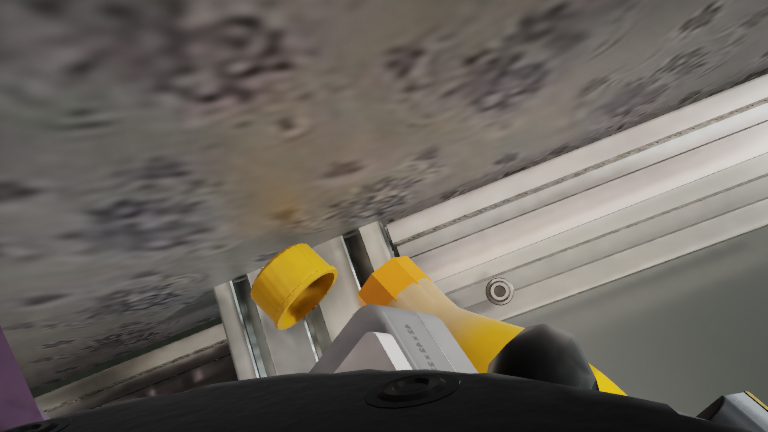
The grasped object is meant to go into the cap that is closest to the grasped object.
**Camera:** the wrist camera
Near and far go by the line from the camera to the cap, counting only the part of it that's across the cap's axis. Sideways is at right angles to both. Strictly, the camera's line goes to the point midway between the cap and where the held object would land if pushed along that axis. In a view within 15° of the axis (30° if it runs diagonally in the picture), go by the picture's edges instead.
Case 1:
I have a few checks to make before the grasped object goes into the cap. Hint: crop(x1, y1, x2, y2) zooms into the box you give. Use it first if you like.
crop(230, 160, 450, 380)
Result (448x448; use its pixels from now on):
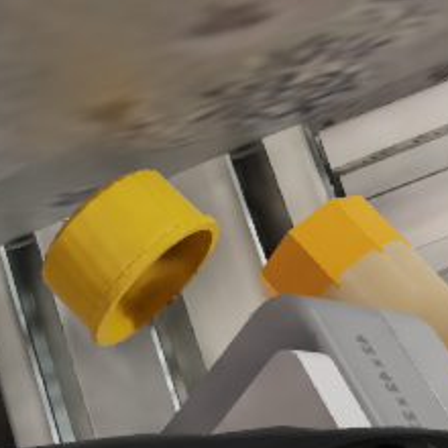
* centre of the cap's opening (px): (160, 284)
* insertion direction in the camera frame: [-0.72, -0.63, 0.27]
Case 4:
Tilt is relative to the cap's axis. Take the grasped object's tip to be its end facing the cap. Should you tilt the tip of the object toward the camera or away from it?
toward
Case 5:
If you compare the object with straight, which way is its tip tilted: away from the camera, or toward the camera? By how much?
Away from the camera, 8.9 degrees
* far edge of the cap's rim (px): (176, 294)
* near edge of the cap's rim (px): (141, 273)
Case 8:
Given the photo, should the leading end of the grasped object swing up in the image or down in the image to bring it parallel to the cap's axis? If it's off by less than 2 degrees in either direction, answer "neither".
down
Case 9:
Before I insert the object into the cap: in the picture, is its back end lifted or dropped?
Dropped
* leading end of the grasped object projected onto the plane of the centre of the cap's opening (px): (250, 188)
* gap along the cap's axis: 17 mm
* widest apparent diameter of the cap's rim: 148 px
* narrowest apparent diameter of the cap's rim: 39 px
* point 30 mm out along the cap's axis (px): (269, 392)
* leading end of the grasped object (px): (311, 244)
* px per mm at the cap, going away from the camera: 1.4
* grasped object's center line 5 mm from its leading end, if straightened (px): (330, 261)
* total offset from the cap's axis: 26 mm
